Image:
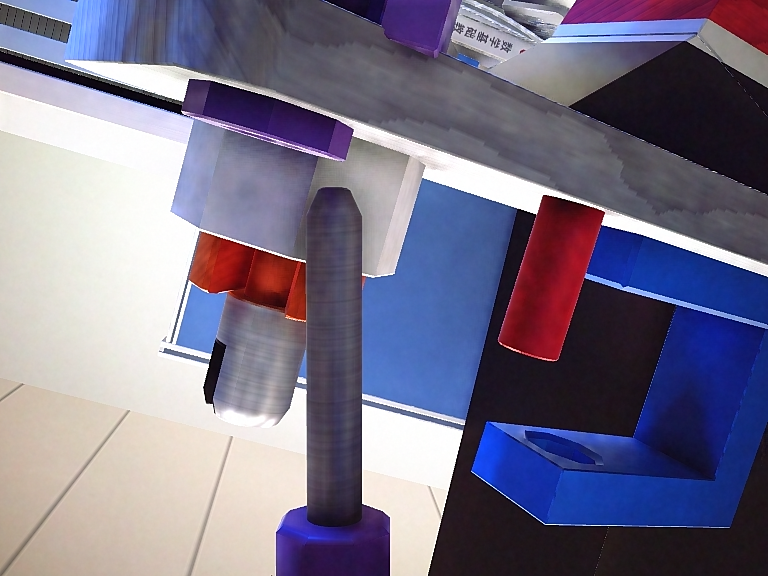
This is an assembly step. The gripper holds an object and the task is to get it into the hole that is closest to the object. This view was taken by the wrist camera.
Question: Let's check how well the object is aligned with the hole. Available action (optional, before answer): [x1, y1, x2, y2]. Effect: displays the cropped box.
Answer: [210, 50, 550, 390]
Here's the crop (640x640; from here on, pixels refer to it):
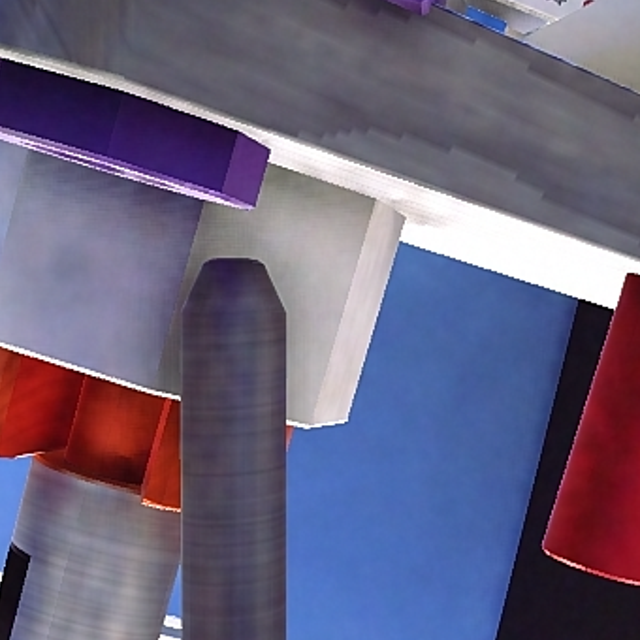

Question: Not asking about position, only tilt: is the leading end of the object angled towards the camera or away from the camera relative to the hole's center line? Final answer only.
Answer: away

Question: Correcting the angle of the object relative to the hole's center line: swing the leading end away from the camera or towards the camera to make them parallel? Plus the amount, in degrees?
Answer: 5° towards

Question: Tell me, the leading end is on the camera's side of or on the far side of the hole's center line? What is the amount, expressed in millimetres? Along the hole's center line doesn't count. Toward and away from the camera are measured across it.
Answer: 4.4 mm to the far side

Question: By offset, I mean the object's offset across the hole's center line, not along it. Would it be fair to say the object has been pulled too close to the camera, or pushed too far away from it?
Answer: pushed

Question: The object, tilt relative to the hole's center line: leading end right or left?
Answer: left

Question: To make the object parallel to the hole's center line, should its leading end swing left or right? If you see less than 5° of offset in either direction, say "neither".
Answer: right

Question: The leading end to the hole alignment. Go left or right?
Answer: left

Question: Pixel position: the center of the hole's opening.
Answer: (101, 166)

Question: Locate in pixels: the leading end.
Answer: (233, 259)

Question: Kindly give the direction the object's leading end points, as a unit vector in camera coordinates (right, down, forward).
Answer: [0.00, -1.00, -0.06]

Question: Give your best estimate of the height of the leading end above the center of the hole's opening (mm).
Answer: 3.3

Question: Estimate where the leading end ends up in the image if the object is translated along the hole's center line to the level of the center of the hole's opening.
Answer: (247, 211)

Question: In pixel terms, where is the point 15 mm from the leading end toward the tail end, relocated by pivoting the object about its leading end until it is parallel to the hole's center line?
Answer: (171, 478)

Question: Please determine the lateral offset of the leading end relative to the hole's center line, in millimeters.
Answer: 10.5
